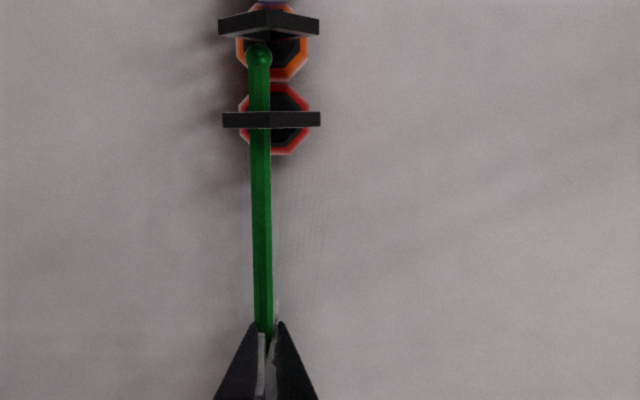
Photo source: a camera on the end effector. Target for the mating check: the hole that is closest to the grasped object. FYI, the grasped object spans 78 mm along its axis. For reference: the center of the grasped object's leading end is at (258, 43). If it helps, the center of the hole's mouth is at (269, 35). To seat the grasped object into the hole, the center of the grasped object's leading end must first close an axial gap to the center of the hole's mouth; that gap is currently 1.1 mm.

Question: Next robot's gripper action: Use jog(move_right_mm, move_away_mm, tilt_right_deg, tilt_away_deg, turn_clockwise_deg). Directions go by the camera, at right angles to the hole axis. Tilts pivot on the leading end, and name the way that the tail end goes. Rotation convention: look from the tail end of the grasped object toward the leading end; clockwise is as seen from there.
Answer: jog(2.1, -2.9, 1, 0, 0)
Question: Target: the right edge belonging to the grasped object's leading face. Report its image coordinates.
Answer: (270, 43)
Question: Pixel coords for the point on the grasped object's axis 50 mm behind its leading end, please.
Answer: (263, 288)
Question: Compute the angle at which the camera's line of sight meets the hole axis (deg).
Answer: 81 deg
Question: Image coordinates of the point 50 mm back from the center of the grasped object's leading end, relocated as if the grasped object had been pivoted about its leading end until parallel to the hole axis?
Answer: (266, 288)
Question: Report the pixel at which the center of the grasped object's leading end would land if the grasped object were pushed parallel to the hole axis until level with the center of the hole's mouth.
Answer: (258, 37)
